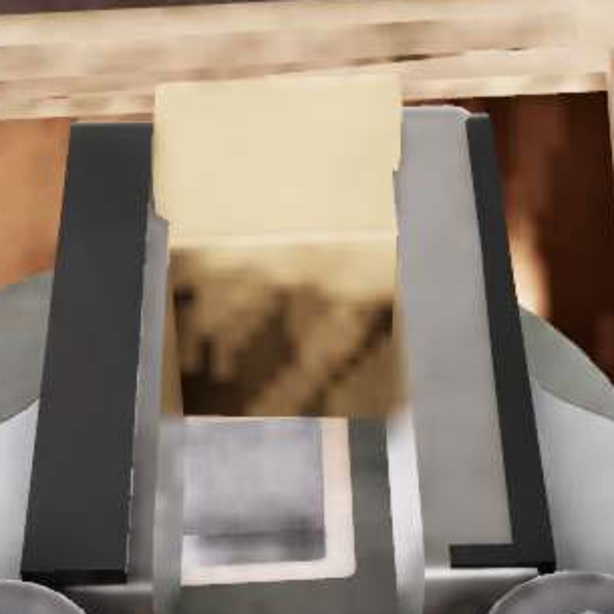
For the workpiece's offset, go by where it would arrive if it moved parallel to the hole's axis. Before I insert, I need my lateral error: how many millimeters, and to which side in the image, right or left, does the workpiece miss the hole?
7.7 mm, right
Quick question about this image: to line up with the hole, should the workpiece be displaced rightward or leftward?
It should be displaced leftward.
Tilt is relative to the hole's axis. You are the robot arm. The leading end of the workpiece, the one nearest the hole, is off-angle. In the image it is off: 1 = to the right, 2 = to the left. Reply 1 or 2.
2
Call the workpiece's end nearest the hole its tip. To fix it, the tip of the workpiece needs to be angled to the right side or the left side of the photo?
It needs to be angled to the right side.
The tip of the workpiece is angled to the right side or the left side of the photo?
It is angled to the left side.
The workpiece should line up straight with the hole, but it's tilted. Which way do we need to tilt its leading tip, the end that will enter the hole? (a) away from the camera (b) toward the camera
b
